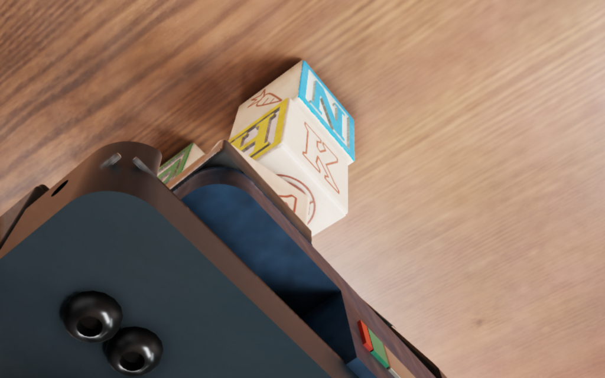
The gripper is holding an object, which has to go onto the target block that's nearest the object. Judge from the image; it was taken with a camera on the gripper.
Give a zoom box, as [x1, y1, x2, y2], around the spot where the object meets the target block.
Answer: [80, 58, 400, 378]
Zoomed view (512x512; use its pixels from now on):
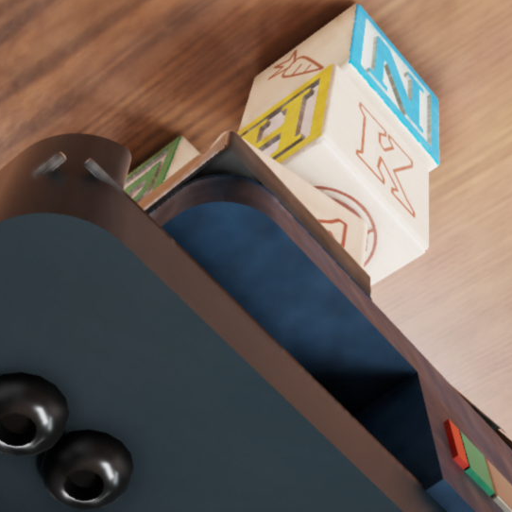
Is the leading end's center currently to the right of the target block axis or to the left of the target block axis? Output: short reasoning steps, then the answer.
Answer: Leading end at (251, 232), target block at (313, 236)
Gap along the axis ≈ 5.8 mm
Pushed straight on, it lands at (255, 214)
Its miss has a component of 61.4 px to the left
Scale that way ≈ 5.63 px/mm
Offset = 61.4 / 5.63 = 10.9 mm
=> left
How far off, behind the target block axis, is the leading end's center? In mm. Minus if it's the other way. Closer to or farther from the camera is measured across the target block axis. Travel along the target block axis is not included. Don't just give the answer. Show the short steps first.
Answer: Leading end at (251, 232), target block at (313, 236)
Gap along the axis ≈ 5.8 mm
Pushed straight on, it lands at (255, 214)
Its miss has a component of 11.1 px toward the viewer
Scale that way ≈ 4.62 px/mm
Offset = 11.1 / 4.62 = 2.4 mm
=> -2.4
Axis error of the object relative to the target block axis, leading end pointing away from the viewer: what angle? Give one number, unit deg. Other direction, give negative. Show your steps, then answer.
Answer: If it were straight, the object would be seen about 35° from end-on
It's seen about 35° from end-on
Its tail end leans 35 - 35 = 0°
=> 0
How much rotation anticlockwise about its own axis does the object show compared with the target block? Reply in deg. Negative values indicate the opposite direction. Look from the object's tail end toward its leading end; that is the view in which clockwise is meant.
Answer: 13
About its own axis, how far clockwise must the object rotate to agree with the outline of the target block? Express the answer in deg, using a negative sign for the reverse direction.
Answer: 13
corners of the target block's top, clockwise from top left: (195, 221), (322, 133), (431, 252), (306, 328)
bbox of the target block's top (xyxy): [195, 133, 431, 328]
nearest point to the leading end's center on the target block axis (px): (310, 255)
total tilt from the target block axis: 1°
